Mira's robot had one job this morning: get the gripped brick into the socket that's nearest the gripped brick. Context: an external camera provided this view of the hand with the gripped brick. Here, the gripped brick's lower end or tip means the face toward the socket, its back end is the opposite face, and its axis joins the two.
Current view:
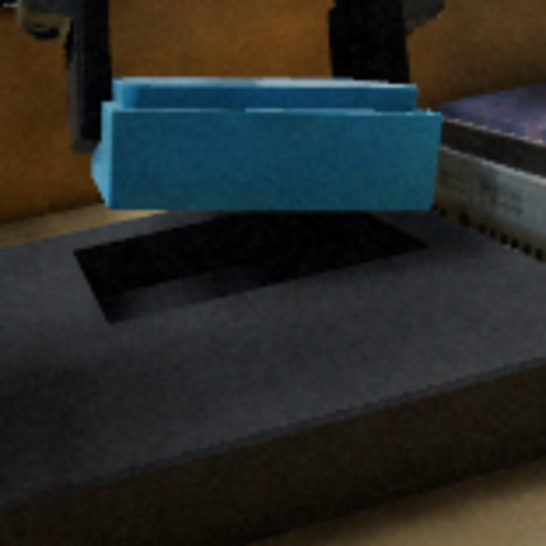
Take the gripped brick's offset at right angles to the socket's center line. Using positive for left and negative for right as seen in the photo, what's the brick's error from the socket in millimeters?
-3 mm
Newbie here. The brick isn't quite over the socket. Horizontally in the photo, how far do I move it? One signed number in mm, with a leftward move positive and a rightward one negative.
+3 mm
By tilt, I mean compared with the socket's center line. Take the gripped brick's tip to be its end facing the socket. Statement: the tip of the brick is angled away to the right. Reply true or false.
false
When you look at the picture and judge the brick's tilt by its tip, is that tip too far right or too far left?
The tip is too far left.
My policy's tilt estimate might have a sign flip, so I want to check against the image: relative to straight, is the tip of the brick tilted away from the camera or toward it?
The tip is tilted toward the camera.
